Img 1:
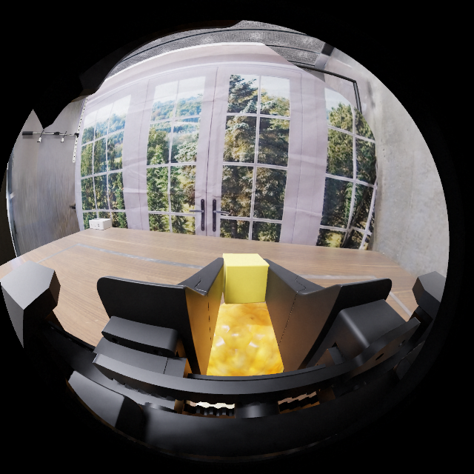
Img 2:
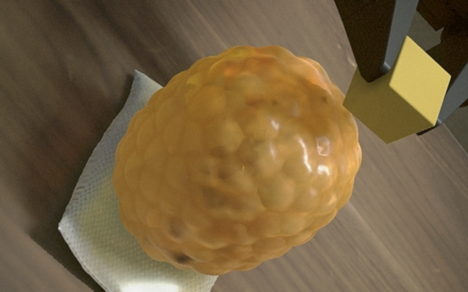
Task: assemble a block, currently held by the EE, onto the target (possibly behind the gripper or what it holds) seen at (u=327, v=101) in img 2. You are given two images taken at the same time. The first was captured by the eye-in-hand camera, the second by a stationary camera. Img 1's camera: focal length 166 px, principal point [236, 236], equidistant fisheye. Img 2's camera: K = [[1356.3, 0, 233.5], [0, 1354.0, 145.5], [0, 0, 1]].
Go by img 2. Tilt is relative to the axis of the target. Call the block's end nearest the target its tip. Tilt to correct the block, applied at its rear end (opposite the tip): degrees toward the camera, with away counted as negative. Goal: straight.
-7°
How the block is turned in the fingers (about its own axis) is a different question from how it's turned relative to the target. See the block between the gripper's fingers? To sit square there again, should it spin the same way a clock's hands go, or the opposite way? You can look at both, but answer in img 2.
It should spin the same way as a clock's hands, by 6°.
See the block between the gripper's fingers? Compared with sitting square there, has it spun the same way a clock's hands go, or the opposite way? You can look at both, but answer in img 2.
It has spun the opposite way to a clock's hands, by 6°.
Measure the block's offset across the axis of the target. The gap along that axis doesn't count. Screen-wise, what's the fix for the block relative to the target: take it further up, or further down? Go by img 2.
Take it further up on the screen.
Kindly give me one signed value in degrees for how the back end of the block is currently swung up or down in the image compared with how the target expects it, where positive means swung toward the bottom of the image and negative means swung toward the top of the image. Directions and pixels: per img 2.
+3°
